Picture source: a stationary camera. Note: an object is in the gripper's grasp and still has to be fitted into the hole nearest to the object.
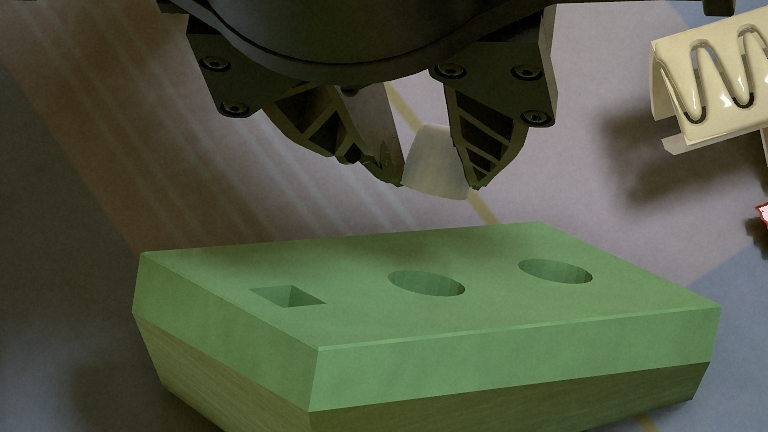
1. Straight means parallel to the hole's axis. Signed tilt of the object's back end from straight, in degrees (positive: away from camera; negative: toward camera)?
+7°
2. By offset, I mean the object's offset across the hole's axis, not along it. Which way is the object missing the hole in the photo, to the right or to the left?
It's missing it to the left.
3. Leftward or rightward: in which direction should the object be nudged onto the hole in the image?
Rightward
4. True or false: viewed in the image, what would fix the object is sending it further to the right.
True
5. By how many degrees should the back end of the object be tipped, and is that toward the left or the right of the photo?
4°, toward the left.
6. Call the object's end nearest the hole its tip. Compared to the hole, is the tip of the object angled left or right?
Left.
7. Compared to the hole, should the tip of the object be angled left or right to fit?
Right.
